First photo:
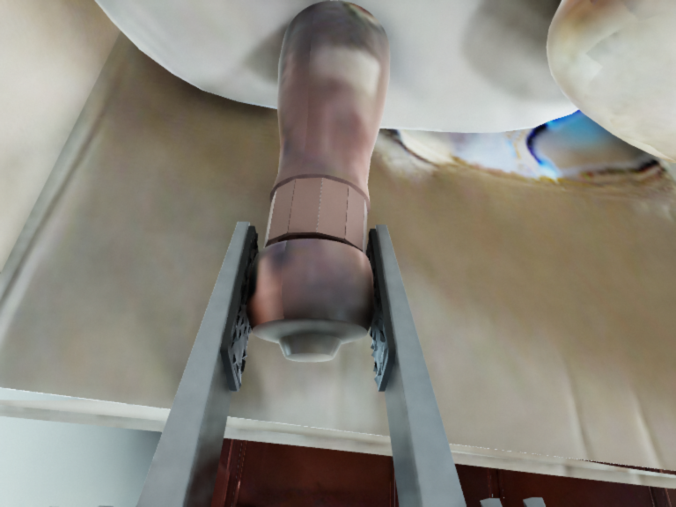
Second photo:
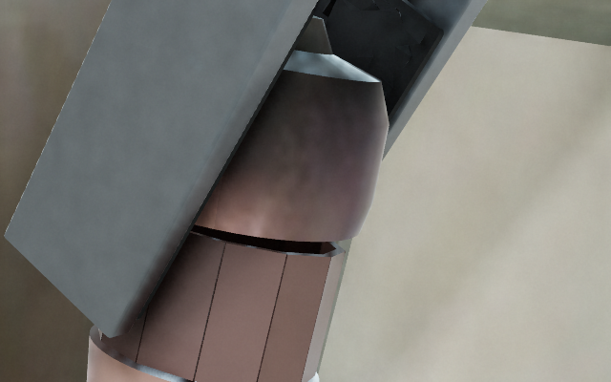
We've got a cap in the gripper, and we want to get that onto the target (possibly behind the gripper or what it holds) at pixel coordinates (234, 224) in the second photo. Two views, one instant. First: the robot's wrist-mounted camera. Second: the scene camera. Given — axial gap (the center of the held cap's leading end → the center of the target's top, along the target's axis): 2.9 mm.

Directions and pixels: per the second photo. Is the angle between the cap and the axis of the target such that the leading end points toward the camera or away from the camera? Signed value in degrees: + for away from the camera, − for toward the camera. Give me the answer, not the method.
3
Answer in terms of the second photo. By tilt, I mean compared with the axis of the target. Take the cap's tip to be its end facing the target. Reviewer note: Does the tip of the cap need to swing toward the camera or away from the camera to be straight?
The tip needs to swing 3° toward the camera.
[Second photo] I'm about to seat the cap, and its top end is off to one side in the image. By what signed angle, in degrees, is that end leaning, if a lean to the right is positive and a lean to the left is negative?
-2°
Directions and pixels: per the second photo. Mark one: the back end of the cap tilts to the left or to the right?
left
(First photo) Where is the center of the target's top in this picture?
(314, 257)
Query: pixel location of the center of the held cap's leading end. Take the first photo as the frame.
(312, 265)
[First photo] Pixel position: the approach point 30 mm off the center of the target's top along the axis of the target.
(305, 346)
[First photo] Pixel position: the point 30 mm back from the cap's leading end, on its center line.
(309, 356)
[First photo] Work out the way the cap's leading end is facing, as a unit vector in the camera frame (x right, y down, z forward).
[0.00, -0.90, 0.43]
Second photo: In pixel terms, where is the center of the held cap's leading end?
(238, 206)
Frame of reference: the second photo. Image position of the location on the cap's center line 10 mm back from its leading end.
(250, 143)
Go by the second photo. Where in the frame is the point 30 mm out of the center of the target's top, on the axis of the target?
(279, 33)
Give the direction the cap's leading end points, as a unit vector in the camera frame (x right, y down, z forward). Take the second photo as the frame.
[-0.19, 0.97, 0.17]
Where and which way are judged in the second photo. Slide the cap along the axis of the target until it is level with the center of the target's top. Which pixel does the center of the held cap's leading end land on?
(234, 224)
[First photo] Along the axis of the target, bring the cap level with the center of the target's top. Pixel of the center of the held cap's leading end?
(313, 257)
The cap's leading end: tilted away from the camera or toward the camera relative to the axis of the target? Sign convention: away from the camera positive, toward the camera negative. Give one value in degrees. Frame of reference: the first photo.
0
